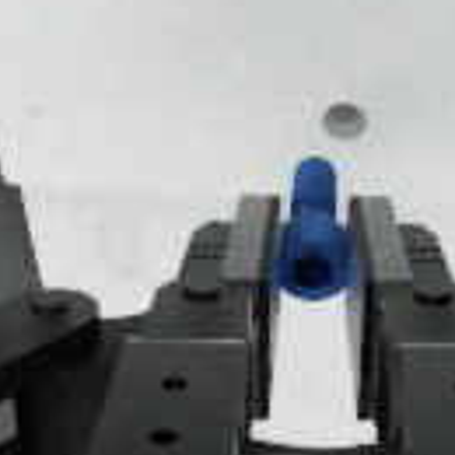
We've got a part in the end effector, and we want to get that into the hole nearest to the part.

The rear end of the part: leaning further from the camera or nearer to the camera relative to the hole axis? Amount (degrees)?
nearer, 6°

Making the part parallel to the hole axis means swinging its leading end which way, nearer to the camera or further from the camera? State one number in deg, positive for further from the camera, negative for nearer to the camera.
-6
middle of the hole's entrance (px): (345, 122)
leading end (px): (315, 175)
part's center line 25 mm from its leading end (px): (312, 259)
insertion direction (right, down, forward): [0.06, -0.54, 0.84]
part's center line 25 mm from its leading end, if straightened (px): (307, 270)
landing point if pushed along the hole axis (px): (319, 121)
